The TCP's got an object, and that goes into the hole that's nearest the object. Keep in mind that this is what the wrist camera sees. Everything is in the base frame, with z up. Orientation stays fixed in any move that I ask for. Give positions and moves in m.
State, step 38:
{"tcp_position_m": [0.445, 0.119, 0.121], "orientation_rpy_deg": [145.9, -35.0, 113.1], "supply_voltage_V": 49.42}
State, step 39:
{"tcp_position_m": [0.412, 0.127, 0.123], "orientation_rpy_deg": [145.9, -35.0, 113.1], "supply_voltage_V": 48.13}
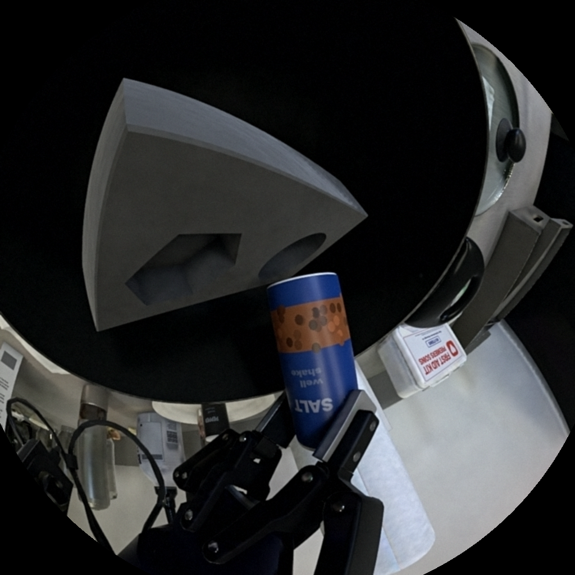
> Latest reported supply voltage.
48.13 V

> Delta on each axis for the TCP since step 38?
[-0.033, 0.008, 0.002]
